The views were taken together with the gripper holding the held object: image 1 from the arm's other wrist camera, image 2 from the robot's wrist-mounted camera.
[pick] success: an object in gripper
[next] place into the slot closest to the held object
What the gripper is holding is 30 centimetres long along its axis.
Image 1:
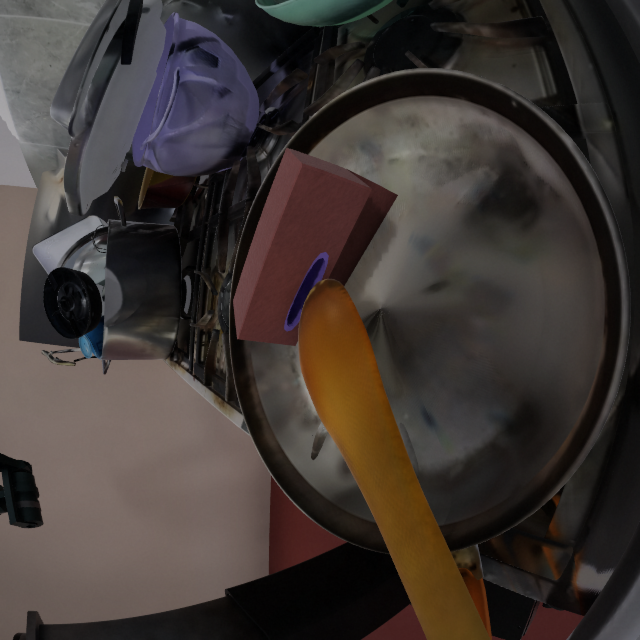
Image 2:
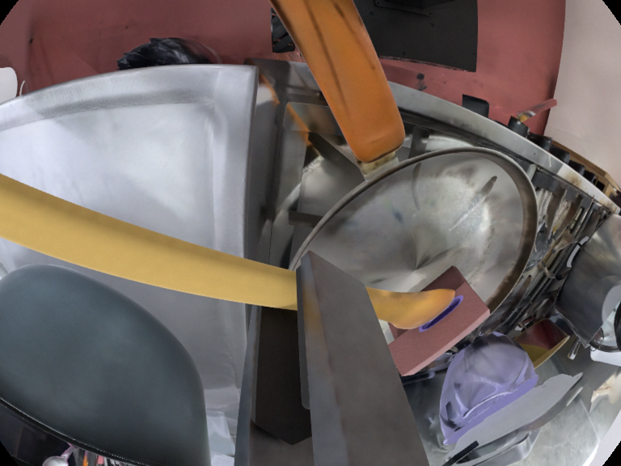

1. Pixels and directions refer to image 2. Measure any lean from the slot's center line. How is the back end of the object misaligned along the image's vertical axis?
Tilted down

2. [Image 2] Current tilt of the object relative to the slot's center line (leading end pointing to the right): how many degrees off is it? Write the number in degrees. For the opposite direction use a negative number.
4

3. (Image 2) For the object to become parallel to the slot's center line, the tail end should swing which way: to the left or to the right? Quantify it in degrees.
right, 4°
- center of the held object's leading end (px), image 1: (307, 301)
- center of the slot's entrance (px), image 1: (305, 294)
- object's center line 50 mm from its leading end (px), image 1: (337, 369)
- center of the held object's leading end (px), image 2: (440, 311)
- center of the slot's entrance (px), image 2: (440, 313)
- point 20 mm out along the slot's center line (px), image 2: (435, 310)
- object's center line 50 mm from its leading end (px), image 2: (422, 309)
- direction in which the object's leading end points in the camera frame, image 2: [0.69, 0.29, 0.67]
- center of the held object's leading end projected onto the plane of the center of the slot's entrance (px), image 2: (441, 311)
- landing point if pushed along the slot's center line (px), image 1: (305, 297)
